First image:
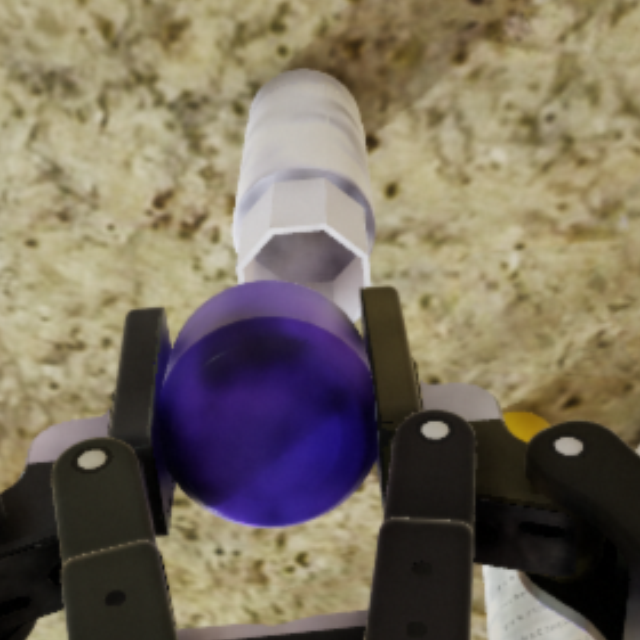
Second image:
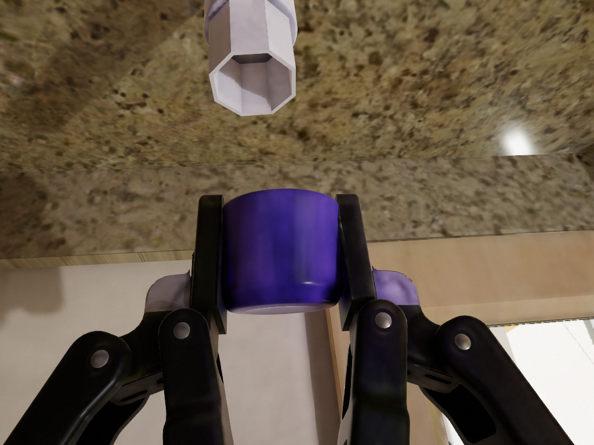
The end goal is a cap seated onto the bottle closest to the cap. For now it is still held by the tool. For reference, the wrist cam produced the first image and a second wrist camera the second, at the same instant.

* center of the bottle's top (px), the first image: [304, 285]
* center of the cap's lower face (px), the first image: [269, 373]
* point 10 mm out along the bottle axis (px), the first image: [304, 306]
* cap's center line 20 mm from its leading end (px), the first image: [267, 411]
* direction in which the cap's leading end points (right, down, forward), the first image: [-0.06, -0.28, 0.96]
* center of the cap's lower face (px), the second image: [280, 207]
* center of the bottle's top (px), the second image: [254, 85]
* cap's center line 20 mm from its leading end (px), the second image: [283, 271]
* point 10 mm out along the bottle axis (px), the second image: [255, 106]
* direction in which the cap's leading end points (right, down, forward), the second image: [-0.05, -0.96, 0.28]
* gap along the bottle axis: 47 mm
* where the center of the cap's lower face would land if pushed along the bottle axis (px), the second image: [270, 98]
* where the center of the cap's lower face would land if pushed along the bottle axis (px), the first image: [277, 262]
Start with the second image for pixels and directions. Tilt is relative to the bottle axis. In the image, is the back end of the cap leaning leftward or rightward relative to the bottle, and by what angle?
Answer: Leftward, 2.4°
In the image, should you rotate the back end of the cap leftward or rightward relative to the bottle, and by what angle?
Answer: Rightward, 2.4°
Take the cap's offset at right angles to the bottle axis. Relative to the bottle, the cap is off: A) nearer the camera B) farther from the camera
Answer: B
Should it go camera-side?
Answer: Yes.
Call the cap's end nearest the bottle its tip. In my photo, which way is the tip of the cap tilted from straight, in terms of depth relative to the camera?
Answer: Toward the camera
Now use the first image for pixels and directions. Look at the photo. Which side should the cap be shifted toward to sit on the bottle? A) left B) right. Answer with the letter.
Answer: B
